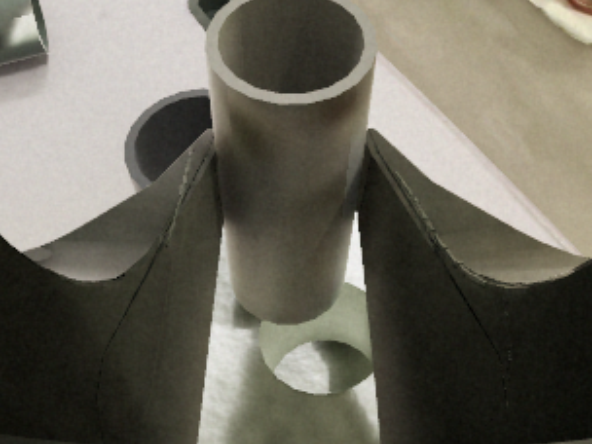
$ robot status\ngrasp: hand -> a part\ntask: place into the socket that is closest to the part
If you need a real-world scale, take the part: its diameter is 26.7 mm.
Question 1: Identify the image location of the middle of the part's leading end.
[287, 273]

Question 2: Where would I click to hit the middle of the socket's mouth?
[323, 334]

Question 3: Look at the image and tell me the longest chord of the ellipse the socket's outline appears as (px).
130

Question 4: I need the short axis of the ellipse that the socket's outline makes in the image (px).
115

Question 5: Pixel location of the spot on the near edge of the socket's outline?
[328, 394]

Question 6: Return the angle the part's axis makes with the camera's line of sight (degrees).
28

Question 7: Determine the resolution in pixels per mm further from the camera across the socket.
3.9

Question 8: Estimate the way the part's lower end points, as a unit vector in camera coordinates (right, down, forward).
[0.03, 0.70, 0.71]

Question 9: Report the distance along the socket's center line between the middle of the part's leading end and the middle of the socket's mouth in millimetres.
4.3 mm

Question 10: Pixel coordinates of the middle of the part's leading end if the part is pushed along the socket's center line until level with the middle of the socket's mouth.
[288, 281]

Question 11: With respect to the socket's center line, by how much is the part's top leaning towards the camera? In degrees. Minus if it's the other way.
1

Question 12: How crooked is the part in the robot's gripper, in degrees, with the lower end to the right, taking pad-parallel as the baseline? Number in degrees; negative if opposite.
0

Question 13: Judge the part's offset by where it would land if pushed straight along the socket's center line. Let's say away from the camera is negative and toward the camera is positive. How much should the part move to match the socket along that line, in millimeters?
+14.6 mm

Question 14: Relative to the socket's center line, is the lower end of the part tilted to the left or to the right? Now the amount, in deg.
3° left

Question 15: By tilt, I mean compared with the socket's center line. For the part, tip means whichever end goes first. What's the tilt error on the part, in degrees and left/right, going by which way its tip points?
3° left
